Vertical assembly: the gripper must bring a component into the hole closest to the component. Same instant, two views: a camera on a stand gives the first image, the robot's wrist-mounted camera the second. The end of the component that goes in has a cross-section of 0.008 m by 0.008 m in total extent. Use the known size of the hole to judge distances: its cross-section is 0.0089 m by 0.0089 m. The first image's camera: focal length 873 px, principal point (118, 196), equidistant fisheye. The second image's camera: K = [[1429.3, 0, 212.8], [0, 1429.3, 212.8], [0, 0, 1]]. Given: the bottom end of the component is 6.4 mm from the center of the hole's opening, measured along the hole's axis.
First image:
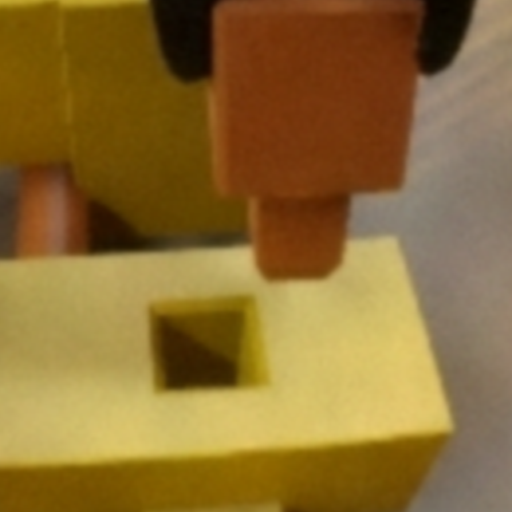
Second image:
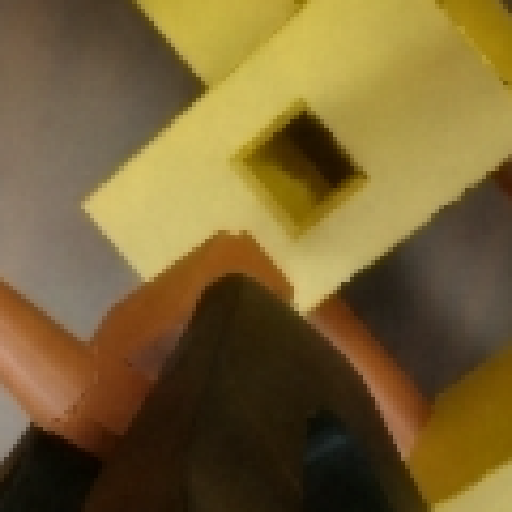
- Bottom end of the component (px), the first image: (292, 262)
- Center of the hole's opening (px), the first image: (207, 343)
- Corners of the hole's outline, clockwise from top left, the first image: (153, 306), (250, 299), (263, 381), (160, 389)
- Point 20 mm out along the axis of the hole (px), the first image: (217, 199)
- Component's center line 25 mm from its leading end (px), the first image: (305, 19)
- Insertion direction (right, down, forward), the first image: [0.04, 0.69, 0.72]
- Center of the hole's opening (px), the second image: (297, 170)
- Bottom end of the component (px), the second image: (245, 268)
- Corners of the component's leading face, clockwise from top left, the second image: (198, 260), (250, 224), (293, 276), (241, 311)
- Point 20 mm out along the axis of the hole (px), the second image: (232, 229)
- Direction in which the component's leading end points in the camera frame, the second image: [0.21, -0.38, 0.90]
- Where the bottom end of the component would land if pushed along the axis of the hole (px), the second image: (265, 248)
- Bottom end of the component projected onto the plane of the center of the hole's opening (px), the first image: (285, 303)

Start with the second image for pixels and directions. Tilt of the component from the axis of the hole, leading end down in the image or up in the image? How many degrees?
Up, 5°

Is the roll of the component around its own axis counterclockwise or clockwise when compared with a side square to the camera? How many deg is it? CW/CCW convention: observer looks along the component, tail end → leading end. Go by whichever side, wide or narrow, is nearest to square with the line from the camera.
Clockwise, 28°

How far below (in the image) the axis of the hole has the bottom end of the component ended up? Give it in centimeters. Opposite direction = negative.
0.87

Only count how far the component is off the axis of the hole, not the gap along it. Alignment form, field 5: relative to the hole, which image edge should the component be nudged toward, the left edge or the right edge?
Right edge

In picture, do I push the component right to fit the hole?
Yes

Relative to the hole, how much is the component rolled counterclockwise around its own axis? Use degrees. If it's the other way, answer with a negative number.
-4

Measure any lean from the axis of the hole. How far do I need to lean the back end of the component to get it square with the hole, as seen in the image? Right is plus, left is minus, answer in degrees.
-8°

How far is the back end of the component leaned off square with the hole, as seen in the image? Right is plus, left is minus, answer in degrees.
8°
